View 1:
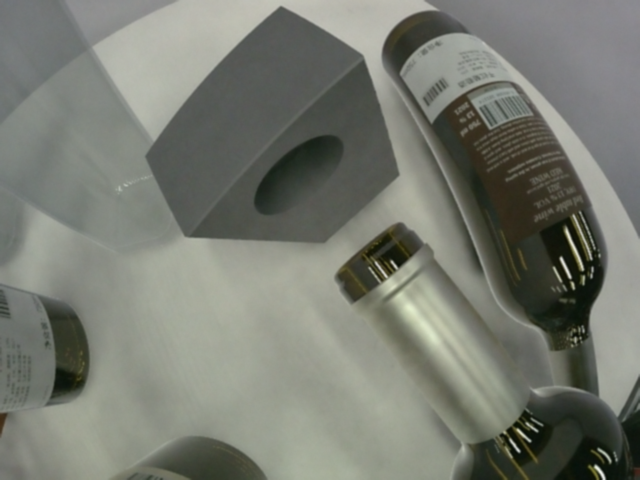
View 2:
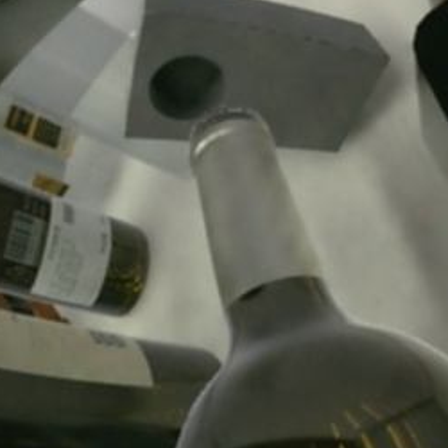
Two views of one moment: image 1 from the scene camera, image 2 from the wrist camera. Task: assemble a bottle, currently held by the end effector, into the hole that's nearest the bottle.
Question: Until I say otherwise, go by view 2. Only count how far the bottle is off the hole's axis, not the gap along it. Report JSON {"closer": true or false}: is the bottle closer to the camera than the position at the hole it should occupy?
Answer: {"closer": false}

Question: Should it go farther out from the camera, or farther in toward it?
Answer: Farther in toward the camera, 5.1 mm.

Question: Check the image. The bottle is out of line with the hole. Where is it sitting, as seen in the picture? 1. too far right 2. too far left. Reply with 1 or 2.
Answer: 1

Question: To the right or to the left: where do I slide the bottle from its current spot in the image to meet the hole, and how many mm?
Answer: To the left, 11.1 mm
